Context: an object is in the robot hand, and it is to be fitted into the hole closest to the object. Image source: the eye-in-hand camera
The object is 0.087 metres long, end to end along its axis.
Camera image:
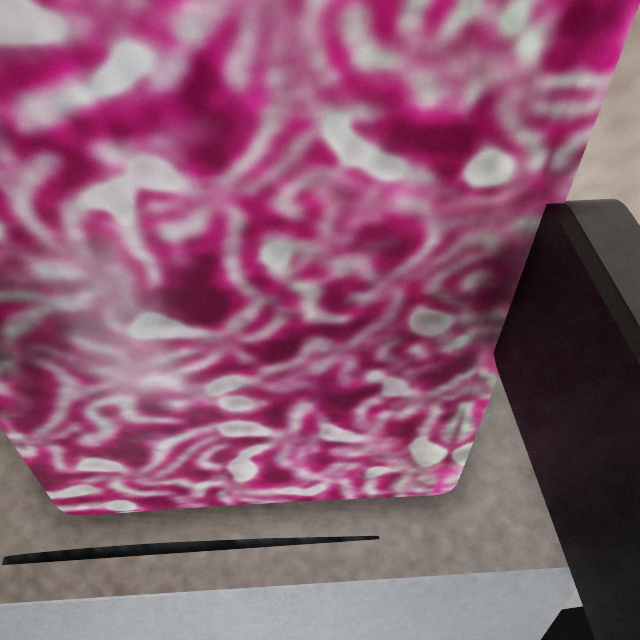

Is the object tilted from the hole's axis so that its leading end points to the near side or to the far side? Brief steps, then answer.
If it were straight, the object would be seen about 30° from end-on
It's seen about 26° from end-on
Its rear end leans 30 - 26 = 4° to the near side, so its leading end points to the far side
Final answer: Far side

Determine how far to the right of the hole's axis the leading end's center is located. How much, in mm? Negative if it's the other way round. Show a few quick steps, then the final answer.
Leading end at (262, 503), hole at (195, 546)
Gap along the axis ≈ 10.4 mm
Pushed straight in, it lands at (264, 537)
Its miss has a component of 69.6 px right
Scale that way ≈ 6.33 px/mm
Offset = 69.6 / 6.33 = 11.0 mm
Final answer: +11.0
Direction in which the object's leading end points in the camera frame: [-0.02, 0.66, 0.75]
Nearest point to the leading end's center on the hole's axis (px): (187, 512)
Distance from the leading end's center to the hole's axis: 11.0 mm
